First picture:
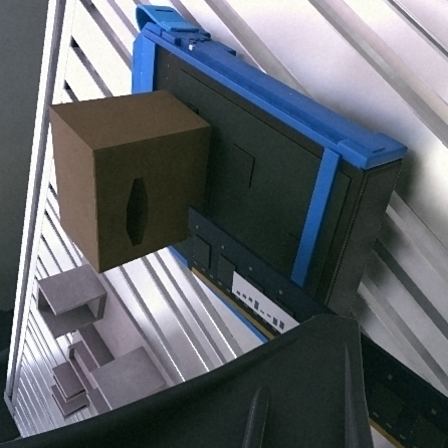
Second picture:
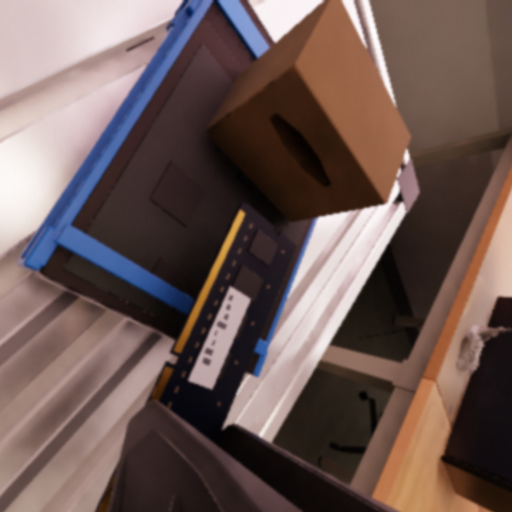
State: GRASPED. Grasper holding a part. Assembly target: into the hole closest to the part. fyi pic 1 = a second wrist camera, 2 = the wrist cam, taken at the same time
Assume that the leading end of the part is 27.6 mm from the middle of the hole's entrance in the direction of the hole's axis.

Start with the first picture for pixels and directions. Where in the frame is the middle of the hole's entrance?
[137, 213]

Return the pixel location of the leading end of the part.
[189, 237]

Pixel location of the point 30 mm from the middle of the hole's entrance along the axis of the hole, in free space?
[178, 256]

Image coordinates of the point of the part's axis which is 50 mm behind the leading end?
[280, 310]

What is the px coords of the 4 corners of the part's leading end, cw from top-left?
[188, 205], [192, 204], [189, 265], [186, 267]

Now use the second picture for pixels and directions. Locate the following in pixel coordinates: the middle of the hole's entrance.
[302, 153]

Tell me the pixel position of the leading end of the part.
[271, 224]

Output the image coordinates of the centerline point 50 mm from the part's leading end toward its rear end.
[214, 353]

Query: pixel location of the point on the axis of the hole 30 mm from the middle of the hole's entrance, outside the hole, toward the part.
[271, 218]

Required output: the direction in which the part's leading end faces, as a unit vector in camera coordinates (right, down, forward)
[0.40, -0.89, 0.21]

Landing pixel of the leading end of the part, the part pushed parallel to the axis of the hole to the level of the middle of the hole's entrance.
[298, 168]

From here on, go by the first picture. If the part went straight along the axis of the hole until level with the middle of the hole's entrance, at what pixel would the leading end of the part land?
[151, 199]

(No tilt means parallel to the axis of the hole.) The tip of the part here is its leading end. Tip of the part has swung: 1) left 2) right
1

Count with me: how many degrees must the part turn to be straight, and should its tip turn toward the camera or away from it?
2 degrees, toward the camera.

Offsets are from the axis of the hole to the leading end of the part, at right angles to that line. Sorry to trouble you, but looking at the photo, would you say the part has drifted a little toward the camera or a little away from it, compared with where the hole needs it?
toward

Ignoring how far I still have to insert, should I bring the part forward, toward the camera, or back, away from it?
I should bring it back.
